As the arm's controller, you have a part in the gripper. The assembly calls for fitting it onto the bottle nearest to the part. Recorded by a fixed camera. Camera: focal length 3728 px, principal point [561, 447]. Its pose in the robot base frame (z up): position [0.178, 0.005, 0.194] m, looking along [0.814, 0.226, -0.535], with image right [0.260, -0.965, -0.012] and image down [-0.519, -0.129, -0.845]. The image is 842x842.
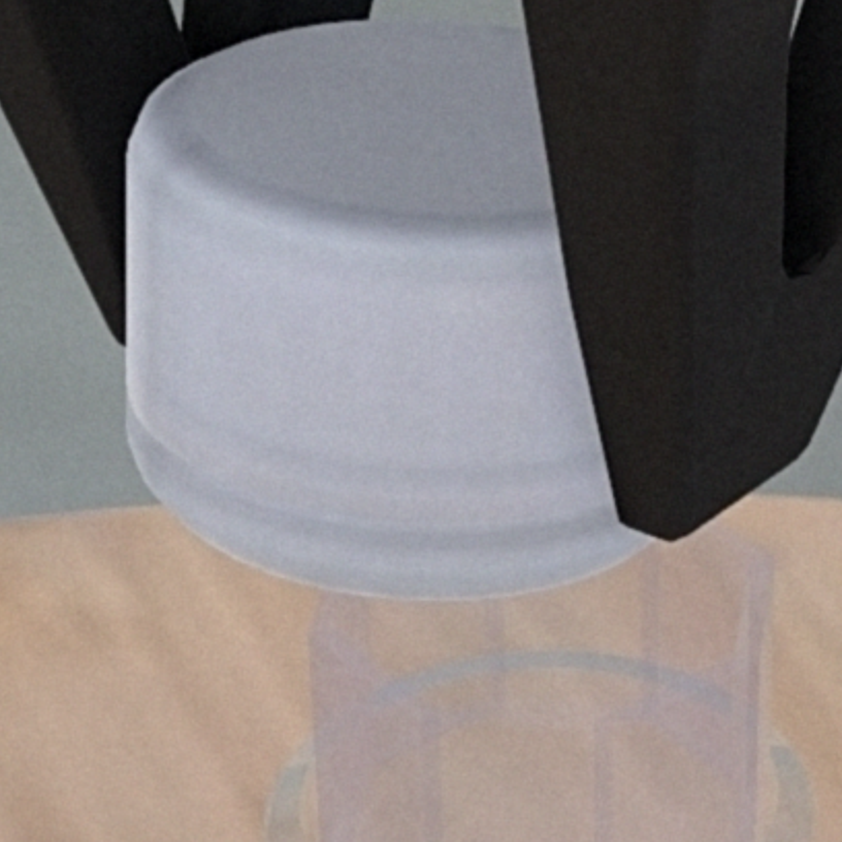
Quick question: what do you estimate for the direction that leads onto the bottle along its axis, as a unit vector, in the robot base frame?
[0.00, 0.00, -1.00]
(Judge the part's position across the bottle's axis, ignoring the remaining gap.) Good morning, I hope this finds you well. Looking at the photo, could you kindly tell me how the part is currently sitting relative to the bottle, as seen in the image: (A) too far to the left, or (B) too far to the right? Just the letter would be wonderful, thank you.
A
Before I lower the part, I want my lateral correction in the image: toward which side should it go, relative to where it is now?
The right.
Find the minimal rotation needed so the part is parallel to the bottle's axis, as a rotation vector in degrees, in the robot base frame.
[-3, -6, 0]
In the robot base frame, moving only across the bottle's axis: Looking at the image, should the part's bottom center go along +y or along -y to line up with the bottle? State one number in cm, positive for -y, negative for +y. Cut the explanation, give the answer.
0.69
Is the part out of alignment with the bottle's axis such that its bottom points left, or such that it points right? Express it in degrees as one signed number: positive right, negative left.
-4
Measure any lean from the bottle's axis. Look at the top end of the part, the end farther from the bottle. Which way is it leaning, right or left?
Right
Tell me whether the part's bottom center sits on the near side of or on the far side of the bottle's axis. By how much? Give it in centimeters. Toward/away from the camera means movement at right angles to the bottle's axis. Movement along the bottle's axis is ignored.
far side, 0.11 cm
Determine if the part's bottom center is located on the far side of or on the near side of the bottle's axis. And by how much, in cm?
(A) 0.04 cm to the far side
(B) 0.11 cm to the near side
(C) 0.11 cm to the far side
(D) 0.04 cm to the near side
C
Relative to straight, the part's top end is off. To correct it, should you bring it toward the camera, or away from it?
toward
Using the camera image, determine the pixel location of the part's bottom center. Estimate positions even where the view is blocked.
[418, 475]
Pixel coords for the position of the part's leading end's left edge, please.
[136, 464]
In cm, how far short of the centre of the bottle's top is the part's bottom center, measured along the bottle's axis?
0.76 cm
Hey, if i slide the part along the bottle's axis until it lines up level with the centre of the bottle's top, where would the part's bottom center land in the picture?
[422, 587]
